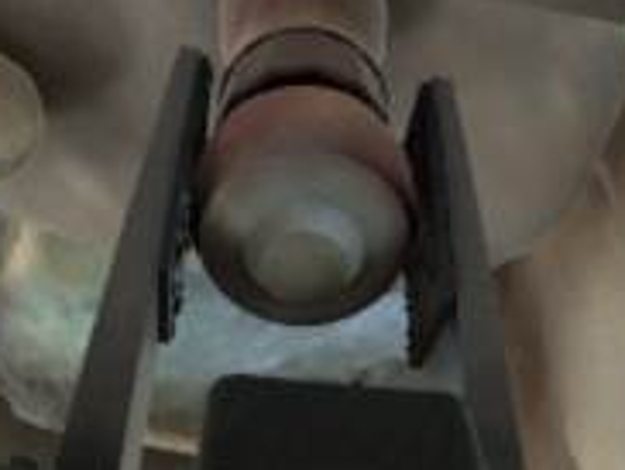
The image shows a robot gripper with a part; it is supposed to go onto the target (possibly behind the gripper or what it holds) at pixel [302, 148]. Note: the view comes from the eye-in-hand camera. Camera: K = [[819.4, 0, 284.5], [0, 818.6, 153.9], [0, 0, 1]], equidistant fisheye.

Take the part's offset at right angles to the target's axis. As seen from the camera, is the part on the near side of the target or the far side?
far
